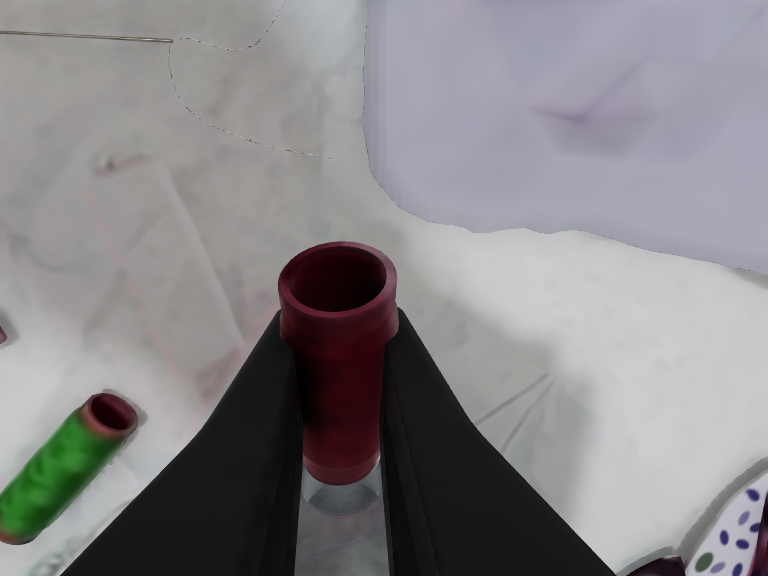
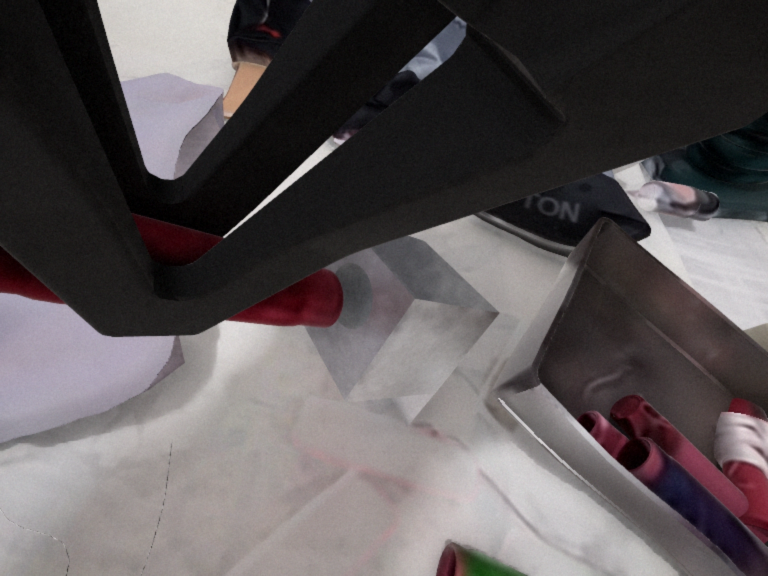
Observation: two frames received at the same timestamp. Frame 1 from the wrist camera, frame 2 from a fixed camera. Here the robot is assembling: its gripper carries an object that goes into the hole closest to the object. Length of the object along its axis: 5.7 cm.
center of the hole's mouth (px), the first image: (343, 478)
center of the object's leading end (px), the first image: (342, 454)
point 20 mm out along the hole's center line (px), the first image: (343, 429)
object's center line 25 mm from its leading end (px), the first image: (340, 395)
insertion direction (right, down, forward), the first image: [-0.05, 0.65, 0.76]
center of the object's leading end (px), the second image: (324, 297)
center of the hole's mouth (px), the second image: (350, 295)
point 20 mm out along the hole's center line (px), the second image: (273, 283)
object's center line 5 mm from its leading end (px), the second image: (306, 294)
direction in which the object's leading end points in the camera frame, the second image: [0.65, 0.16, 0.74]
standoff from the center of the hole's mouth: 6.2 mm
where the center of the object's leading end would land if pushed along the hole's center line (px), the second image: (345, 300)
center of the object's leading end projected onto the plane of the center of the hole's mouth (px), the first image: (342, 468)

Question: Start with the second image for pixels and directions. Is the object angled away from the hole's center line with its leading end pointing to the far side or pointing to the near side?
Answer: far side

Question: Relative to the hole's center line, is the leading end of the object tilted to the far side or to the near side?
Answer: far side

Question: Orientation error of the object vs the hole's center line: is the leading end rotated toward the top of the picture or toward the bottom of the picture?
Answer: down

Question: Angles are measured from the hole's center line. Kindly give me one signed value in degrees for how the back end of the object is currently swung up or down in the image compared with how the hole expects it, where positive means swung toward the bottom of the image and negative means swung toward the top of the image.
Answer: -2°

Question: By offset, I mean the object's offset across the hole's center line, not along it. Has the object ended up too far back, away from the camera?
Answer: Yes
